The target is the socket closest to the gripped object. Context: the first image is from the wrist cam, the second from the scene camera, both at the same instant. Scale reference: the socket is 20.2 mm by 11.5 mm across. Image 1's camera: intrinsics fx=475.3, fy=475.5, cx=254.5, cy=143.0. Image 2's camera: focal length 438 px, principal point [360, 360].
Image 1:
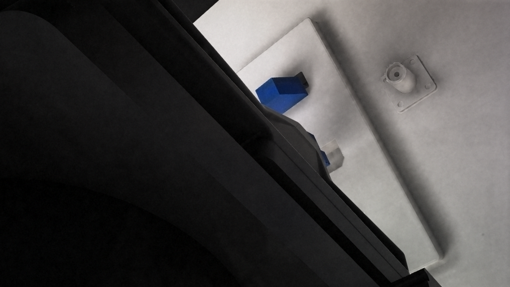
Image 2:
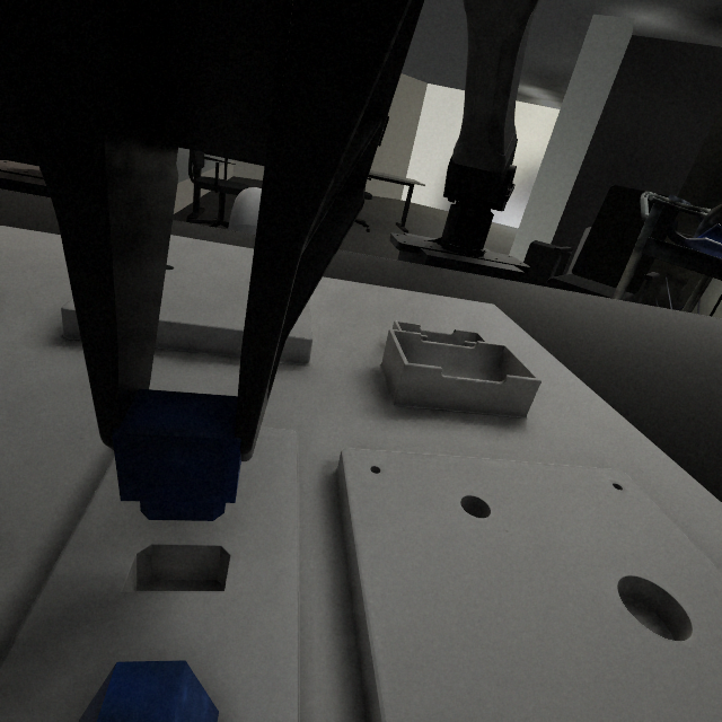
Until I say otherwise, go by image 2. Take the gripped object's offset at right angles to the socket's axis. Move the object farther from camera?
No
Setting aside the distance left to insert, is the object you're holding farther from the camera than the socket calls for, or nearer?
Farther
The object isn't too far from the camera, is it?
Yes, it is.
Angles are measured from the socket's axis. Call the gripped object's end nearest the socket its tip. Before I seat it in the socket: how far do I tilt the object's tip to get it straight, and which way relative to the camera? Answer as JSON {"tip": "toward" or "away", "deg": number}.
{"tip": "toward", "deg": 6}
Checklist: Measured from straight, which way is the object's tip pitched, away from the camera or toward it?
The tip is pitched 6° away from the camera.
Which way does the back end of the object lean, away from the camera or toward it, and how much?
Toward the camera, 6 degrees.
